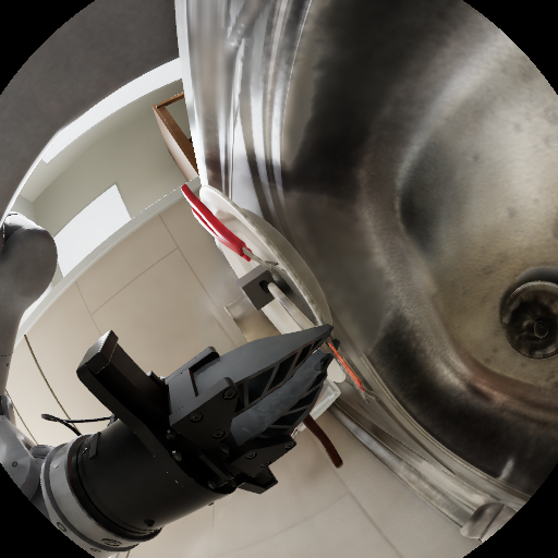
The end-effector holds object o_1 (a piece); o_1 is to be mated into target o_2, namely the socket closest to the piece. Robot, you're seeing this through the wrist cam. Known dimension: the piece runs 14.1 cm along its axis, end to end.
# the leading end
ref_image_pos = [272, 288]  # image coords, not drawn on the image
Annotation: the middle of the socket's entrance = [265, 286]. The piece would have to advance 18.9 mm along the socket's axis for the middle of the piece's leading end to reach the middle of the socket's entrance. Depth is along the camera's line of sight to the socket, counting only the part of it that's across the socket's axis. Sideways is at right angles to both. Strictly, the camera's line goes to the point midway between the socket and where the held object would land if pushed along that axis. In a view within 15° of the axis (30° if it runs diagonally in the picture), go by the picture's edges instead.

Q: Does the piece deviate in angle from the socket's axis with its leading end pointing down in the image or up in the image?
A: Up
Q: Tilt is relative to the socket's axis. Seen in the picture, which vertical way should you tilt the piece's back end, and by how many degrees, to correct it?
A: Up, 8°
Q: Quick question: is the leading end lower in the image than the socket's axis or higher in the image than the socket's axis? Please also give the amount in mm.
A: Higher, 2 mm
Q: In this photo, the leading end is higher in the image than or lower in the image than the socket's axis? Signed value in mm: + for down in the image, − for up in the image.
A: -2
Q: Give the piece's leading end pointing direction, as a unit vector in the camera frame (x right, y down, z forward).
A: [-0.29, -0.28, 0.91]
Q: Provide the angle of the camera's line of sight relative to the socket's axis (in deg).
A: 20 degrees
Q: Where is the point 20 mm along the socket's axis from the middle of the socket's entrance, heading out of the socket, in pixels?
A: [272, 290]
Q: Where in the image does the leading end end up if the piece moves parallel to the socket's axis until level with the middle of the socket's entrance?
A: [266, 285]
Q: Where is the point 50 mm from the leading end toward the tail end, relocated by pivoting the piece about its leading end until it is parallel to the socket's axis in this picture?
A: [295, 301]
